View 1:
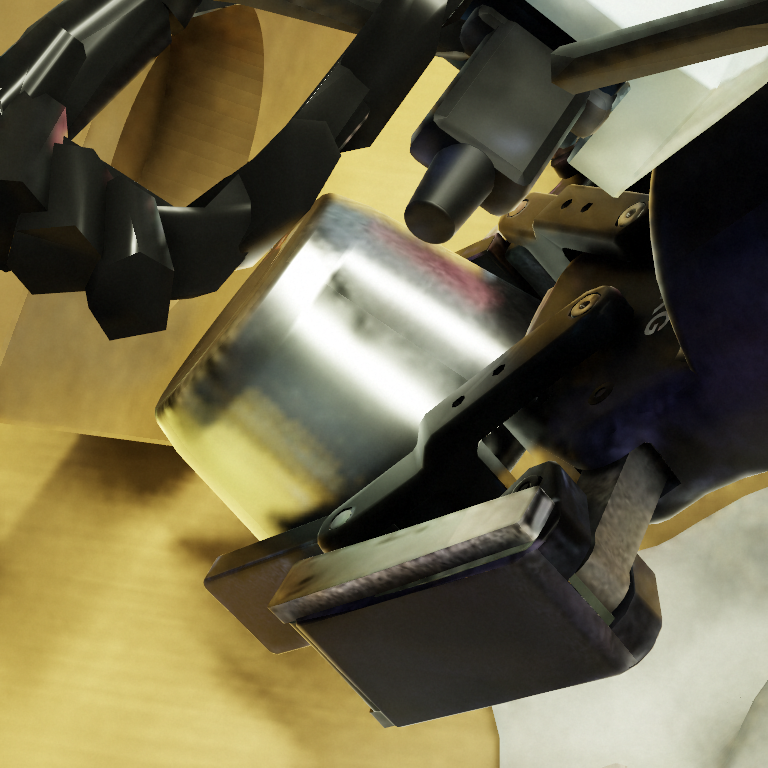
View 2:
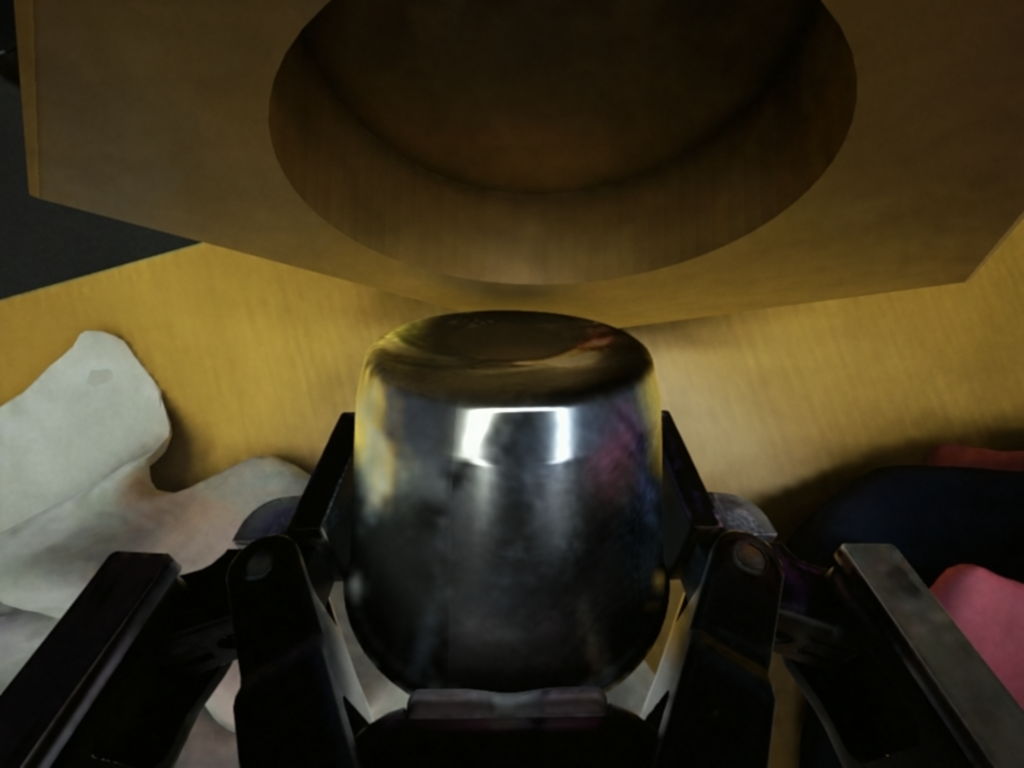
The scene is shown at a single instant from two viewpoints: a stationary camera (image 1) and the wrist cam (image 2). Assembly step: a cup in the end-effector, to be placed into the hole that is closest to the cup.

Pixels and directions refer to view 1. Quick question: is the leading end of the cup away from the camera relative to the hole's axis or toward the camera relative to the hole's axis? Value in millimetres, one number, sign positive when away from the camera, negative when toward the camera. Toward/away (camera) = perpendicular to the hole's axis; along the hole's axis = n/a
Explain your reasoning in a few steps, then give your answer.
View 1: leading end at (238, 301), hole at (184, 165)
View 2: leading end at (509, 339), hole at (544, 209)
Let g be the gap along the axis, d the offset away from view 1's camera, and s the offset downward in view 1
s ≈ 21.1 mm
In view 1 it looks 18.7 mm out along the axis: 0.93 g + 0.36 d - 0.01 s = 18.7
In view 2 it looks -7.0 mm across the axis (right is positive): 0.62 d - 0.79 s = -7.0
Solving: g = 14.3 mm, d = 15.6 mm
=> 15.6

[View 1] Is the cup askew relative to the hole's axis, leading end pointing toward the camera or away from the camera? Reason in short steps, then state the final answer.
If it were straight, the cup would be seen about 72° from end-on
It's seen about 93° from end-on
Its rear end leans 93 - 72 = 21° away from the camera, so its leading end points toward the camera
=> Toward

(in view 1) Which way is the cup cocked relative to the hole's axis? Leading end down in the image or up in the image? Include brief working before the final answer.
Leading end at (238, 301)
30 mm back along its center line: (356, 393)
If it were straight, that would be at (376, 352)
The difference has a component of 47.6 px down in the image
At about 5.07 px/mm, that's 47.6 / 5.07 = 9.4 mm
Its rear end leans asin(9.4 / 30) = 18° that way, so its leading end points up in the image
=> Up
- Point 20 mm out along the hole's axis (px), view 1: (278, 199)
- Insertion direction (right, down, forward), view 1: [-0.91, -0.34, 0.23]
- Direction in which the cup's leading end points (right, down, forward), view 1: [-0.78, -0.61, -0.14]
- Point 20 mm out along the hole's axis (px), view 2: (543, 347)
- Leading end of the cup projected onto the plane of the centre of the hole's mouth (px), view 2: (510, 271)
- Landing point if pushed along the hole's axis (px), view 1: (174, 277)
